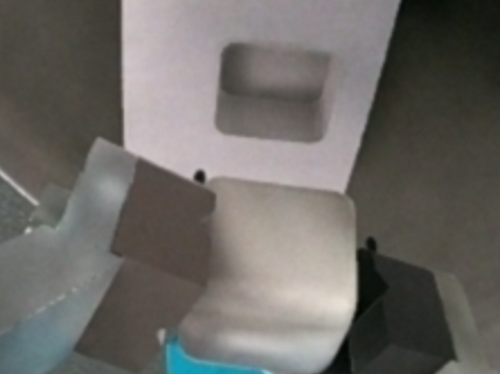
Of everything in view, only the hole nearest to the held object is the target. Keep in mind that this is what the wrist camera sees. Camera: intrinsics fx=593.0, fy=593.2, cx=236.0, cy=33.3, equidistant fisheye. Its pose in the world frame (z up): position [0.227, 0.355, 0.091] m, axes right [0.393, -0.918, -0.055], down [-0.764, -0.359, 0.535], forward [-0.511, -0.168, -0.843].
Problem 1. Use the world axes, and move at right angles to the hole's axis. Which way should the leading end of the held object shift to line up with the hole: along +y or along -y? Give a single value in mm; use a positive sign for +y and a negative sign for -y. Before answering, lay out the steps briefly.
Move right ≈ 0.4 mm, along [0.42, -0.91, 0.00]
Move to the far side ≈ 0.3 mm, along [-0.91, -0.42, 0.00]
y: 0.4 × -0.91 + 0.3 × -0.42 = -0.5 mm
=> -0.5

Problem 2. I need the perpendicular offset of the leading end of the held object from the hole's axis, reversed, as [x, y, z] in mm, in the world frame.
[-0.1, -0.5, 0.0]

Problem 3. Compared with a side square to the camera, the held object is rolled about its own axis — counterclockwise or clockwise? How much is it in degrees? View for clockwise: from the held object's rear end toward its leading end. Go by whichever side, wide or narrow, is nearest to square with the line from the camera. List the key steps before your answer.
Across its leading end, its midline runs from [202, 208] to [341, 226]
Square to the camera, that would run from [202, 211] to [342, 224]
So it's rolled about 3° clockwise
=> clockwise, 3 degrees

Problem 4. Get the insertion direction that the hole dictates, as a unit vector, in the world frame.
[0.00, 0.00, -1.00]

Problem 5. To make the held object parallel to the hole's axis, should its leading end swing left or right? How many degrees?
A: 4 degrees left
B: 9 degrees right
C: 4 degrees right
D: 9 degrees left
A

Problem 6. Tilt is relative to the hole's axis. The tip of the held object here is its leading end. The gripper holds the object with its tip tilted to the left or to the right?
The tip is tilted to the right.

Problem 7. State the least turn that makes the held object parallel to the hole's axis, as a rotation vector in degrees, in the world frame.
[3, 3, 0]

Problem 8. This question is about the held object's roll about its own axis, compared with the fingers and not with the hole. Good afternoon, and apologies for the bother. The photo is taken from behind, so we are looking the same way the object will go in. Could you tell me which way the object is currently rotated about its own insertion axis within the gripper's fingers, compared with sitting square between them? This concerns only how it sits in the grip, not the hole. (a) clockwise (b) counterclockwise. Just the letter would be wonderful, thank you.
b

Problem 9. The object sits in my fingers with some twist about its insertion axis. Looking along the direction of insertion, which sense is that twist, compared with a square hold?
Counterclockwise
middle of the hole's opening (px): [276, 96]
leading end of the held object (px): [272, 218]
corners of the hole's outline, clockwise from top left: [221, 40], [346, 53], [323, 144], [212, 133]

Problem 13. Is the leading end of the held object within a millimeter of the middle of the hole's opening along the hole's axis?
no
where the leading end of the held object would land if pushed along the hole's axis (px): [273, 94]
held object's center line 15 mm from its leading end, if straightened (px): [270, 320]
